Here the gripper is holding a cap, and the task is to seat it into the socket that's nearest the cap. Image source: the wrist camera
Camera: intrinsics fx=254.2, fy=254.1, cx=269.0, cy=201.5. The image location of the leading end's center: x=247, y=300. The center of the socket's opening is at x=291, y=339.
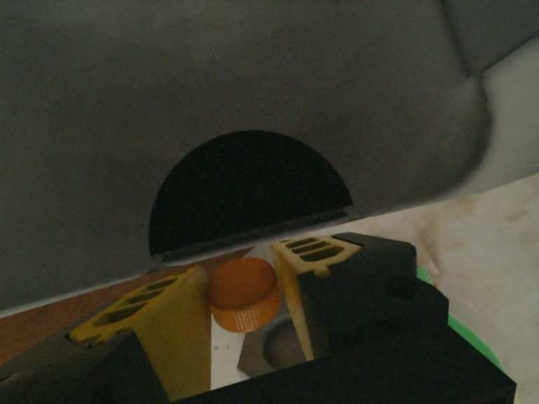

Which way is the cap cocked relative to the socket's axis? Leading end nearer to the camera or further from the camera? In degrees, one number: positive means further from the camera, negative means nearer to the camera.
3
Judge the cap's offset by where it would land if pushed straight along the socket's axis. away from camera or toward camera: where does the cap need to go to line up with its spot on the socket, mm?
away from camera, 1.0 mm
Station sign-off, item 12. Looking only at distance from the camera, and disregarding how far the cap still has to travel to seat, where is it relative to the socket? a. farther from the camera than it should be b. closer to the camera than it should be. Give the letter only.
b
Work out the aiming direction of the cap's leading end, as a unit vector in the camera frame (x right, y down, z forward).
[0.18, 0.87, 0.46]
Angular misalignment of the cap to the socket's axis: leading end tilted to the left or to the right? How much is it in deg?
0°
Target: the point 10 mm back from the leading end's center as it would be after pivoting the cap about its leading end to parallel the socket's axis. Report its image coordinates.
x=241, y=283
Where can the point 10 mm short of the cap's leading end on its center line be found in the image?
x=241, y=284
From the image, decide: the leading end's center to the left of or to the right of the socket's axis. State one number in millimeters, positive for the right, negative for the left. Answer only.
-15.0
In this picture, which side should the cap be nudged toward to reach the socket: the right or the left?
It should be nudged toward the right.
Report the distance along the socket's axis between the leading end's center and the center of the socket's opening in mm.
33.4 mm
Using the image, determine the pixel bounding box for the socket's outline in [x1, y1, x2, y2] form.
[260, 313, 324, 372]
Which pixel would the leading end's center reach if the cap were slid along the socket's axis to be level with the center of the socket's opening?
x=263, y=351
